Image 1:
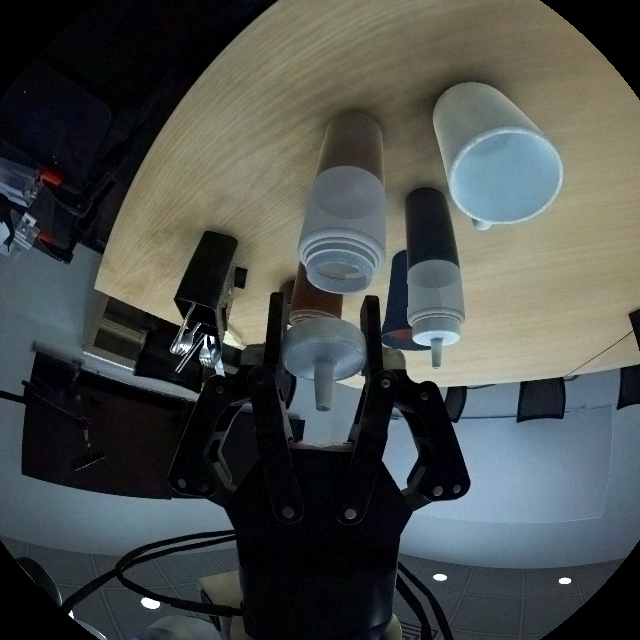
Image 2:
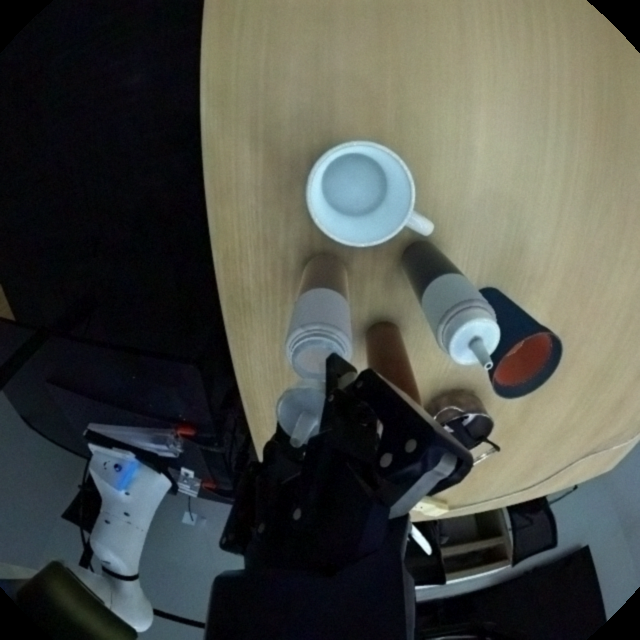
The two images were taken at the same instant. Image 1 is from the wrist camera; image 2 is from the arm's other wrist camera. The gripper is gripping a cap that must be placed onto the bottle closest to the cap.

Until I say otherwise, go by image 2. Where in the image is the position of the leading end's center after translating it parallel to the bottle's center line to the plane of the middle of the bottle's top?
[317, 369]

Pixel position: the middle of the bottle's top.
[317, 364]

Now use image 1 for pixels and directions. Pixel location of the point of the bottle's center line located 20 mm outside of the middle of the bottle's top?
[334, 314]

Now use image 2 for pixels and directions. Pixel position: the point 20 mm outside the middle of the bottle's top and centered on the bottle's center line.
[315, 386]

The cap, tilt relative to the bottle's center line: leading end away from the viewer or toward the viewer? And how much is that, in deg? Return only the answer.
17 deg away

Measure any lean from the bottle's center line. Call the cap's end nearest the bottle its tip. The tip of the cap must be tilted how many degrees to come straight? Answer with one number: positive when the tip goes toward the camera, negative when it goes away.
+17°

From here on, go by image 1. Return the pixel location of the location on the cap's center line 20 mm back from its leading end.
[323, 381]

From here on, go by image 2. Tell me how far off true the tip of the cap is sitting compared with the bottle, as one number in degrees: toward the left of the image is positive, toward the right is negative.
-13°

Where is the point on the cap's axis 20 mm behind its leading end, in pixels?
[303, 427]

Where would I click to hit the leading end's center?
[313, 408]

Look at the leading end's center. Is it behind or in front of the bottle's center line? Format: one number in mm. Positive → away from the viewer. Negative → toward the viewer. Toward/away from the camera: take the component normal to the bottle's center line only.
3.9

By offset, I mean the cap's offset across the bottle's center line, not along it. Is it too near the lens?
No

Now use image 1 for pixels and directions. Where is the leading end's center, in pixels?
[324, 344]

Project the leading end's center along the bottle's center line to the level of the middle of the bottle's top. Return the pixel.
[332, 280]

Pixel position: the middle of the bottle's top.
[338, 279]

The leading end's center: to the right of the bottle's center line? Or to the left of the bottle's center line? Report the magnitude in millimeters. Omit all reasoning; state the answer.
3.2 mm left
